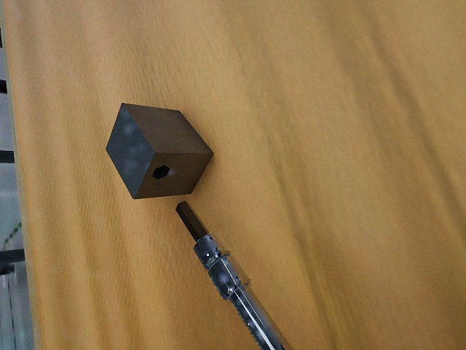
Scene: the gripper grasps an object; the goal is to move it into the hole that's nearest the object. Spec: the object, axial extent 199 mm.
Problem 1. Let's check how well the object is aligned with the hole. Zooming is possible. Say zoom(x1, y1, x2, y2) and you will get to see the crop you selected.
zoom(130, 150, 250, 270)
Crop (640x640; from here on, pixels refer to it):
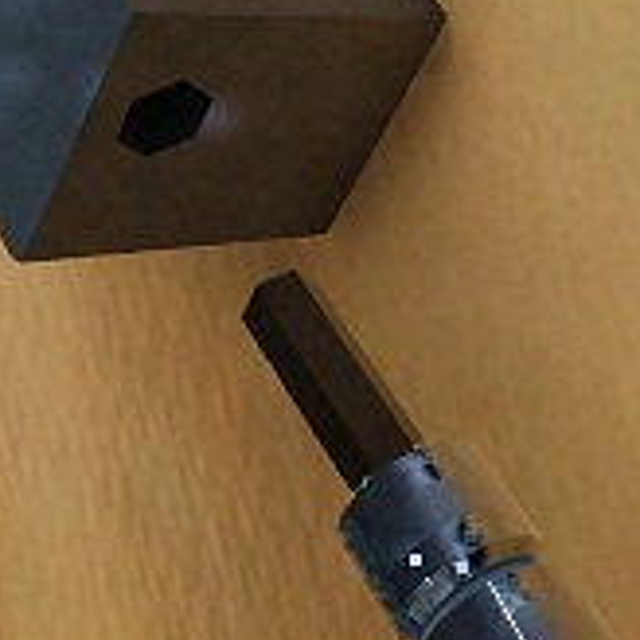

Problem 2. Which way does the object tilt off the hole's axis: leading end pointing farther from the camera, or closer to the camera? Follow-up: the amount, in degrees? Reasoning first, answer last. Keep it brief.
Leading end at [274, 294]
30 mm back along its center line: [457, 570]
If it were straight, that would be at [462, 582]
The difference has a component of 11.0 px closer to the camera
At about 4.72 px/mm, that's 11.0 / 4.72 = 2.3 mm
Its back end leans asin(2.3 / 30) = 4° that way, so its leading end points farther from the camera
Answer: 4° farther

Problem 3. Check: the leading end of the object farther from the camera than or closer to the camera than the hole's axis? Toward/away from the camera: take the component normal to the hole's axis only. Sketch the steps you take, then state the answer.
Leading end at [274, 294], hole at [164, 119]
Gap along the axis ≈ 20.0 mm
Pushed straight in, it lands at [170, 133]
Its miss has a component of 14.8 px farther from the camera
Scale that way ≈ 6.93 px/mm
Offset = 14.8 / 6.93 = 2.1 mm
Answer: farther
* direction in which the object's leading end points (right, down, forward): [-0.54, -0.63, 0.56]
